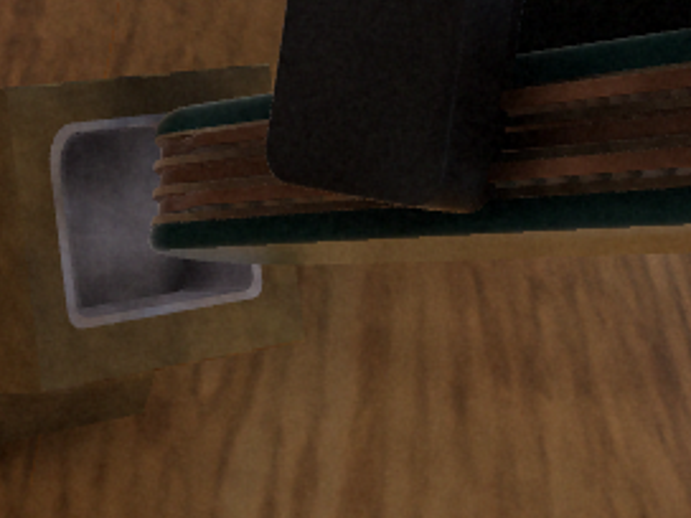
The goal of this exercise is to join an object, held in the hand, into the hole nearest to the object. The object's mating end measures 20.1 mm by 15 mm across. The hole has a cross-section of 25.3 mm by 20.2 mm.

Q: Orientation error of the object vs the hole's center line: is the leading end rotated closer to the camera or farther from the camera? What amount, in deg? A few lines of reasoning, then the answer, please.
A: If it were straight, the object would be seen about 39° from end-on
It's seen about 38° from end-on
Its back end leans 39 - 38 = 1° closer to the camera, so its leading end points farther from the camera
Answer: 1° farther
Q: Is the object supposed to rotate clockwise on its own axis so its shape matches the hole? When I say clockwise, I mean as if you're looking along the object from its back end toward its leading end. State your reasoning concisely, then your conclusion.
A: Across its leading end, its midline runs from [186, 259] to [192, 126]
Matched to the hole, that would run from [197, 259] to [180, 125]
So it's rolled about 12° clockwise
Answer: no
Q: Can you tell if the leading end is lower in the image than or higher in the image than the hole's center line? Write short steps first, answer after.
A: Leading end at [189, 192], hole at [158, 213]
Gap along the axis ≈ 5.8 mm
Pushed straight in, it lands at [155, 195]
Its miss has a component of 18.5 px up in the image
Scale that way ≈ 9.01 px/mm
Offset = 18.5 / 9.01 = 2.1 mm
Answer: higher
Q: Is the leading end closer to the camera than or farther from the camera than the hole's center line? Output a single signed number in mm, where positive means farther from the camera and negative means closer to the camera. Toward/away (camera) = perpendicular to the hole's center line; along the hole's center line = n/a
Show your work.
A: Leading end at [189, 192], hole at [158, 213]
Gap along the axis ≈ 5.8 mm
Pushed straight in, it lands at [155, 195]
Its miss has a component of 0.6 px closer to the camera
Scale that way ≈ 7.08 px/mm
Offset = 0.6 / 7.08 = 0.1 mm
Answer: -0.1
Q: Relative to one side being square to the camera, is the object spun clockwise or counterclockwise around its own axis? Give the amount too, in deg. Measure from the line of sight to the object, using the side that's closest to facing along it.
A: 10° clockwise
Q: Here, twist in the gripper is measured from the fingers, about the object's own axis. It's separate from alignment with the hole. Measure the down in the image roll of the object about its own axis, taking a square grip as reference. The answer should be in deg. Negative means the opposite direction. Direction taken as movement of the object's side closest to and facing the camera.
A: -1
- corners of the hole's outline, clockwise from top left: [55, 133], [232, 114], [255, 289], [77, 320]
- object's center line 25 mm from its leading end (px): [347, 178]
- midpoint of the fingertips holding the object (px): [484, 208]
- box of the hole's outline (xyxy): [55, 114, 255, 320]
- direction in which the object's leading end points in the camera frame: [-0.50, 0.11, 0.86]
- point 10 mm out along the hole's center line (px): [216, 209]
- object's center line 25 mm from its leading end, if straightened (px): [352, 178]
